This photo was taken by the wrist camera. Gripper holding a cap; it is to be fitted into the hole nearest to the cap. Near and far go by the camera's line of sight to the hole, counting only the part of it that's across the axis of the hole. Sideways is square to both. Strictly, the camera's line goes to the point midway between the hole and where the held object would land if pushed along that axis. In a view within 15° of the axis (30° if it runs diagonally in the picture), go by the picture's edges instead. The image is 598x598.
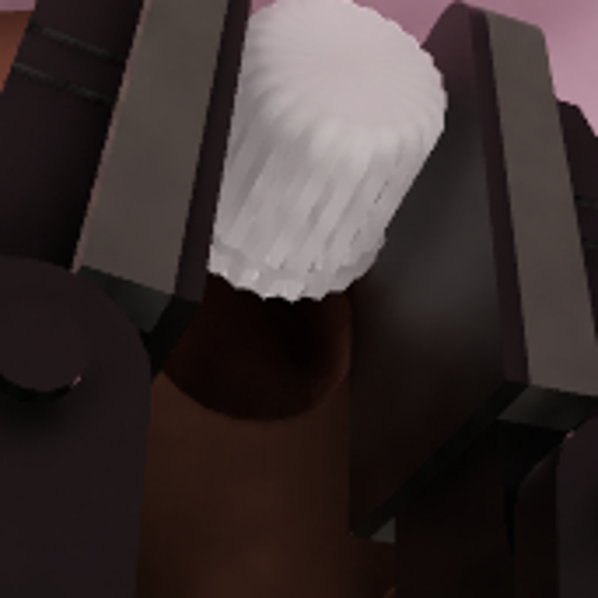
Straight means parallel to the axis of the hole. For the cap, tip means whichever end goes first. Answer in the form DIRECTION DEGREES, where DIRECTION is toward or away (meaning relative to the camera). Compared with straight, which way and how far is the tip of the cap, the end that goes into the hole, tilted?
toward 9
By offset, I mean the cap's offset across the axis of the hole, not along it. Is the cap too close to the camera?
No.
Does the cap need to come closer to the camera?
Yes.
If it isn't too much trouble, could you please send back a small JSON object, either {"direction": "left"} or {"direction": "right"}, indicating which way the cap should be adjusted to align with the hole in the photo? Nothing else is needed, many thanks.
{"direction": "right"}
